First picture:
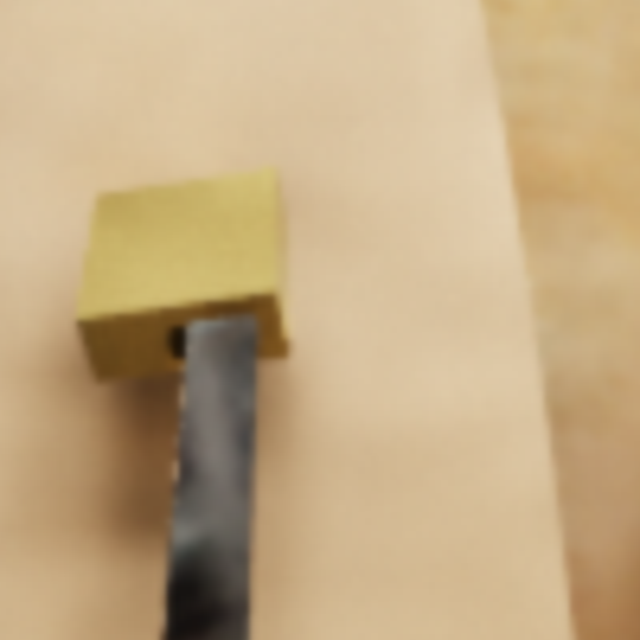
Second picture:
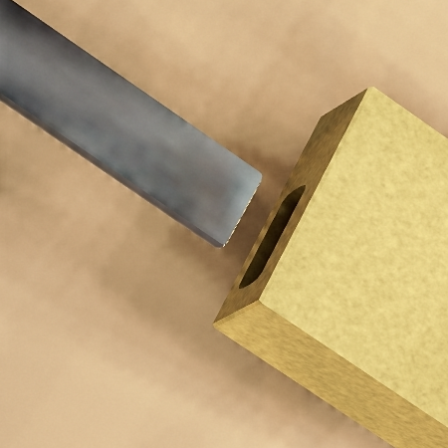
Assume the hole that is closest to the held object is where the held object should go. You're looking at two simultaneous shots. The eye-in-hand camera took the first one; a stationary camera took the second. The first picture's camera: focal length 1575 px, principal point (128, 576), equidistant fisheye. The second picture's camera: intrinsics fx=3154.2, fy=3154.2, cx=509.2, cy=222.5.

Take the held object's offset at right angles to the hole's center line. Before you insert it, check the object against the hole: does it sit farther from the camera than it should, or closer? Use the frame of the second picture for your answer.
Closer
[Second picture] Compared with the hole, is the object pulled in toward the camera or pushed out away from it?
Pulled in
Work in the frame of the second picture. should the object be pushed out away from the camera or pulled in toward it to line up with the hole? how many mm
pushed out away from the camera, 10.0 mm
